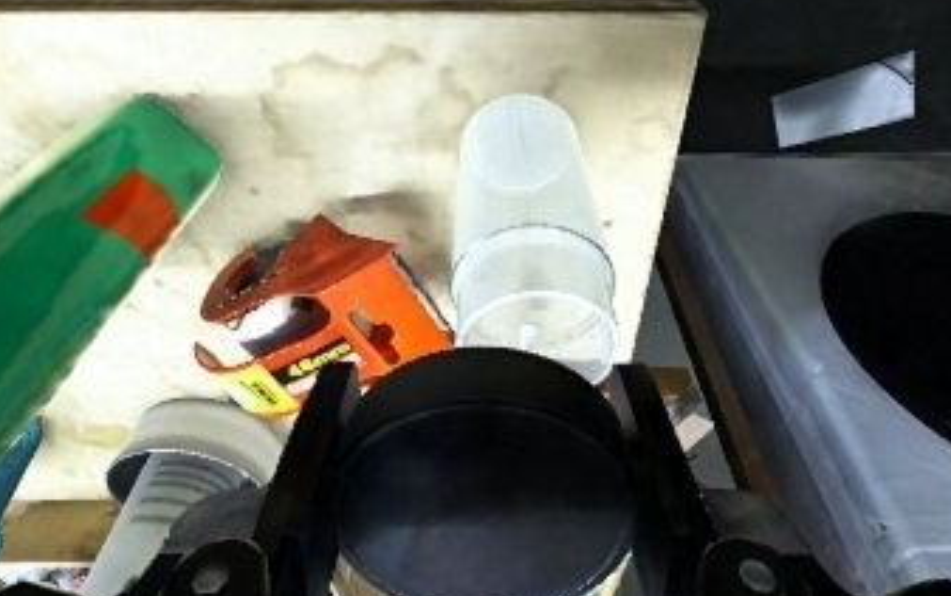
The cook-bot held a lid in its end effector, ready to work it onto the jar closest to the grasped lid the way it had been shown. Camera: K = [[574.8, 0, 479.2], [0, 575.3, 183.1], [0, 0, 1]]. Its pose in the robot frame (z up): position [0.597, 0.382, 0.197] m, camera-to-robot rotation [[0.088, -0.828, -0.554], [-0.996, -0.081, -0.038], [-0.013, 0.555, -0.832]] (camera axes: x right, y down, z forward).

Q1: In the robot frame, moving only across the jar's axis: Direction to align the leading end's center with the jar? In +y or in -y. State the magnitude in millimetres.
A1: 14 mm -y
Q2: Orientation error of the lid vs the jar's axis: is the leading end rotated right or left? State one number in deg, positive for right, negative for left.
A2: -1
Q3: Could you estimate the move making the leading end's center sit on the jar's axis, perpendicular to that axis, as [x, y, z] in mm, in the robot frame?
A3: [-13.2, -14.4, 0.0]
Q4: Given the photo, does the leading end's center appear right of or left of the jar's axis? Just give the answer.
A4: left
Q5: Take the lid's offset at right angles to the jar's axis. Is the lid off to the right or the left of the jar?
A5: It's off to the left.
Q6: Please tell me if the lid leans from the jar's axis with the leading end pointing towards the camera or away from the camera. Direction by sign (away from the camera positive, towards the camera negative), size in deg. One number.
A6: 11
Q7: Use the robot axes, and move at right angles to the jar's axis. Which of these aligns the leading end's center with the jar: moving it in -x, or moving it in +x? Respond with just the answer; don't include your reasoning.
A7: -x
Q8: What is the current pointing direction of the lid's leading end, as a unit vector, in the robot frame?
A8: [-0.19, -0.02, -0.98]
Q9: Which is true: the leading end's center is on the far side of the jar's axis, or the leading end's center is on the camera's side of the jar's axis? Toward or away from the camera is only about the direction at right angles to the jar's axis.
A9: camera's side
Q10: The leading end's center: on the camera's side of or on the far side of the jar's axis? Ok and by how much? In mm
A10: 15 mm to the camera's side
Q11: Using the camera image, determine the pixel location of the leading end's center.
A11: [483, 460]
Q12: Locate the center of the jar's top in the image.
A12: [537, 351]
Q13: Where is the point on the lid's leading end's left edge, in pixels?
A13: [342, 465]
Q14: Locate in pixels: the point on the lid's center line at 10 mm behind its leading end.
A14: [482, 511]
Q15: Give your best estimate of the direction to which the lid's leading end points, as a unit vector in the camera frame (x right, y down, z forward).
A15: [0.01, -0.38, 0.92]
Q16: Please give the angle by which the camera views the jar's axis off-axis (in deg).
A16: 50
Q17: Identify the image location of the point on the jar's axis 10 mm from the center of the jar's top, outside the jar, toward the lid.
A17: [540, 385]
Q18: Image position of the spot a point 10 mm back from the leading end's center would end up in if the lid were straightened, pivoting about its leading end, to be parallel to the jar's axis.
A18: [482, 518]
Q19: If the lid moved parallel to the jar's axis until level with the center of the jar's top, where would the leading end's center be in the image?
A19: [484, 308]
